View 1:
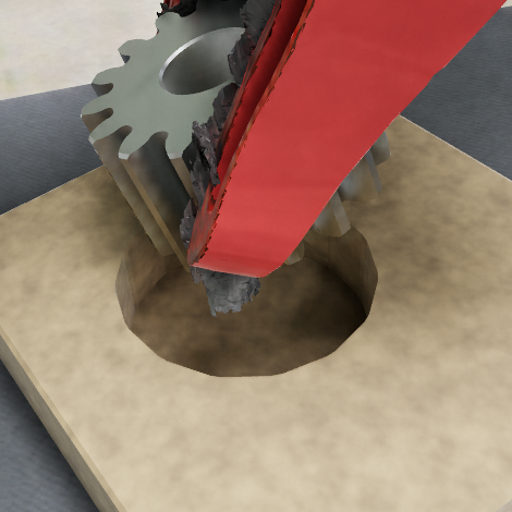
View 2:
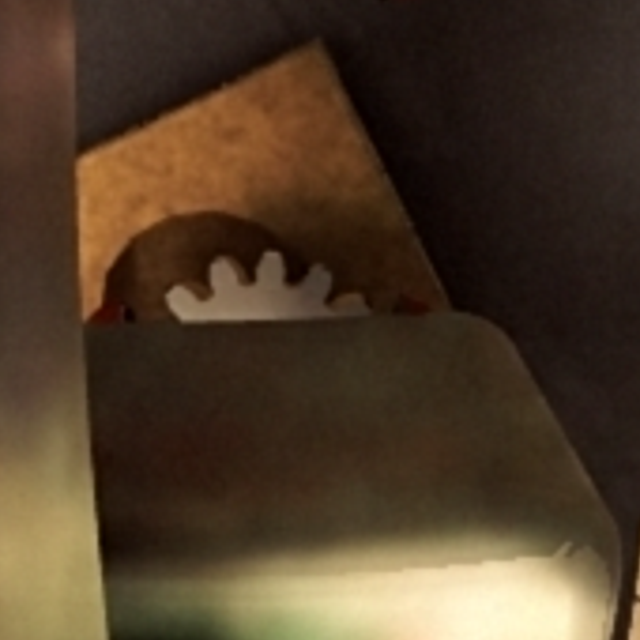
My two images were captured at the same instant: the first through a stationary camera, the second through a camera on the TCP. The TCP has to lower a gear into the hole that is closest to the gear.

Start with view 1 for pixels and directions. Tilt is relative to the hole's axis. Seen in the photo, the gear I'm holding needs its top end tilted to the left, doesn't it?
No

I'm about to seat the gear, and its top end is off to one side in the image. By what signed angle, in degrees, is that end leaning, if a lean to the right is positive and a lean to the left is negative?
-17°

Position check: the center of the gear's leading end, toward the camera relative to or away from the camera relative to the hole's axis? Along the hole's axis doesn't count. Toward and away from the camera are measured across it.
Away
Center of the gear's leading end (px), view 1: (262, 182)
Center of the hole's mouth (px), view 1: (243, 272)
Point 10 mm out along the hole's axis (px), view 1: (240, 227)
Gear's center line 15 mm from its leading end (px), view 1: (231, 113)
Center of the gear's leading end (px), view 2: (266, 366)
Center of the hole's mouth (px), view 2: (210, 318)
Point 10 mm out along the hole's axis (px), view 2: (203, 337)
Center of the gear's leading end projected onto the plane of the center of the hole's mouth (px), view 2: (269, 348)
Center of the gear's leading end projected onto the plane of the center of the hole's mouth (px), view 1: (264, 221)

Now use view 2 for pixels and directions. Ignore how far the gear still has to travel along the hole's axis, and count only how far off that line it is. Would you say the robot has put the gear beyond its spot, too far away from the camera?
Yes
